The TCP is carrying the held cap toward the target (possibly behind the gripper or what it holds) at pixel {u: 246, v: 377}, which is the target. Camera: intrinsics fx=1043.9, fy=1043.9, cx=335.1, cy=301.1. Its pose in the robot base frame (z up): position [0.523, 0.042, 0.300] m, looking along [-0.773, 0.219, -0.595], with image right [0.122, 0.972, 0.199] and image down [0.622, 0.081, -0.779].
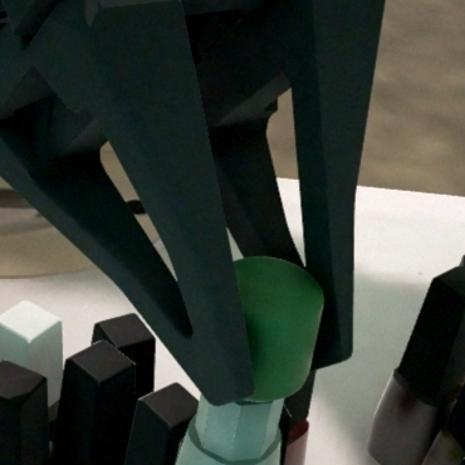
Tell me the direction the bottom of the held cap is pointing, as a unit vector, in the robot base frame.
[0.02, 0.02, -1.00]
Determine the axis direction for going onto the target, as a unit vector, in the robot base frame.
[0.00, 0.00, -1.00]
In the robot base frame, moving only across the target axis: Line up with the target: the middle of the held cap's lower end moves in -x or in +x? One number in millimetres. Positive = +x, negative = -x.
-2
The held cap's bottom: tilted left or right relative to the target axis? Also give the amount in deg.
right, 1°
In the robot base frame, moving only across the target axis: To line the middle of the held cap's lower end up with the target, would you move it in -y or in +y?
-y
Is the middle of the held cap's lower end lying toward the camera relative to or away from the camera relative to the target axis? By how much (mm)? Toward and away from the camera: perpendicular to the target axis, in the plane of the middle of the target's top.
toward, 1 mm
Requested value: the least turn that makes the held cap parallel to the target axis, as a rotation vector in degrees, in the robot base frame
[-1, 1, 0]
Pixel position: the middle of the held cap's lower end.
(254, 368)
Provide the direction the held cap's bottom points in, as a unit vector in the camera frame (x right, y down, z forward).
[-0.17, 0.79, 0.59]
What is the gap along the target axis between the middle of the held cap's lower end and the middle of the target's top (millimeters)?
4 mm
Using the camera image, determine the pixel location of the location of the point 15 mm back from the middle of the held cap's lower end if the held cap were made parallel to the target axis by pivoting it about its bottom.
(265, 314)
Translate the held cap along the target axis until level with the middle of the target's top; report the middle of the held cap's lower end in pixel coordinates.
(251, 382)
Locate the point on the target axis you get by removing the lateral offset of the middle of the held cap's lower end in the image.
(248, 363)
